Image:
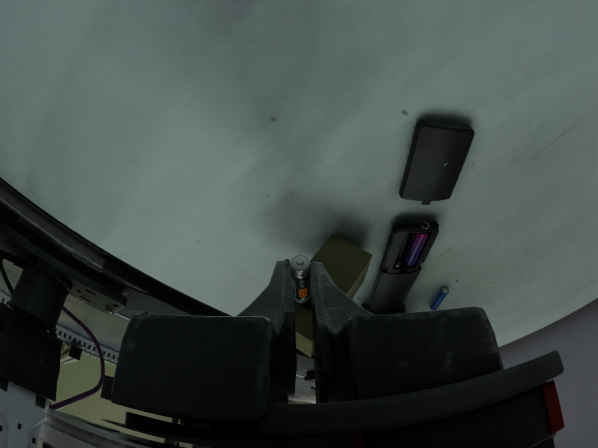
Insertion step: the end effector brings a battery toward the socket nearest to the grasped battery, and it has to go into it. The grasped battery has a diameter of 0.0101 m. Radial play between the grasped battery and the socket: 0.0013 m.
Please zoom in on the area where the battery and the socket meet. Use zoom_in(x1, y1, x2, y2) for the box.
zoom_in(260, 240, 360, 340)
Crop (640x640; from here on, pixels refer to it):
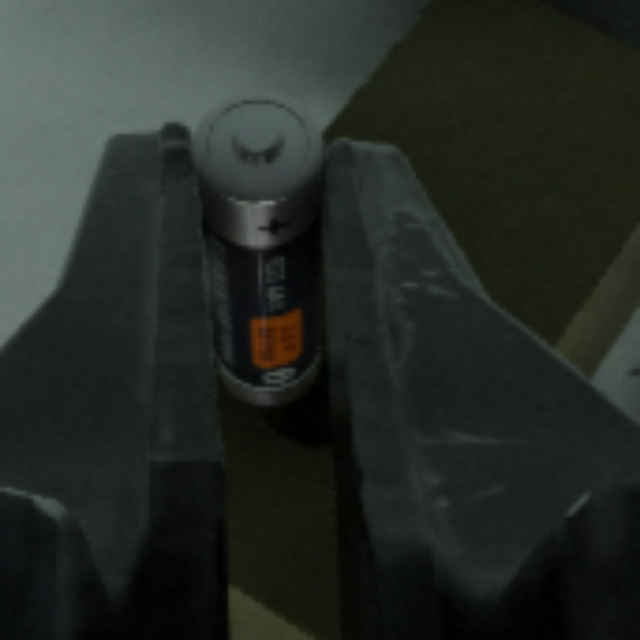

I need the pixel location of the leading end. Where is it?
(268, 360)

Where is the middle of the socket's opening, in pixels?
(319, 389)

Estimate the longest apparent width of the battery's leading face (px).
104 px

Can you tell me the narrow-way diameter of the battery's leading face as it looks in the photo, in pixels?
94 px

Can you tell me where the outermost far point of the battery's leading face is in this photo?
(269, 314)

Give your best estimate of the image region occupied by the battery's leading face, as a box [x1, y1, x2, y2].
[216, 314, 320, 408]

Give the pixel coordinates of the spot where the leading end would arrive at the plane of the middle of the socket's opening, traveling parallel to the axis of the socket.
(268, 392)

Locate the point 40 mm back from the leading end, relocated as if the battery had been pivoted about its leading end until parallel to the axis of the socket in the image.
(264, 128)

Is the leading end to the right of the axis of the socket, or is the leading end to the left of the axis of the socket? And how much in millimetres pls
left, 5.0 mm

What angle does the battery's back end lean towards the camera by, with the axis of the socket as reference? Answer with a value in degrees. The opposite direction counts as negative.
4.2

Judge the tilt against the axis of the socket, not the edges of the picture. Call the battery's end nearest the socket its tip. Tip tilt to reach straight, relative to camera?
4.2° toward the camera.

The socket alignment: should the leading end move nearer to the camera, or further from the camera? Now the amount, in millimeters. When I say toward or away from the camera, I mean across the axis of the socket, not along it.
further, 0.3 mm

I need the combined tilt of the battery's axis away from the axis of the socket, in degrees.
4.3°

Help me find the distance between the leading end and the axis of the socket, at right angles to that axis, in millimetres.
5.0 mm
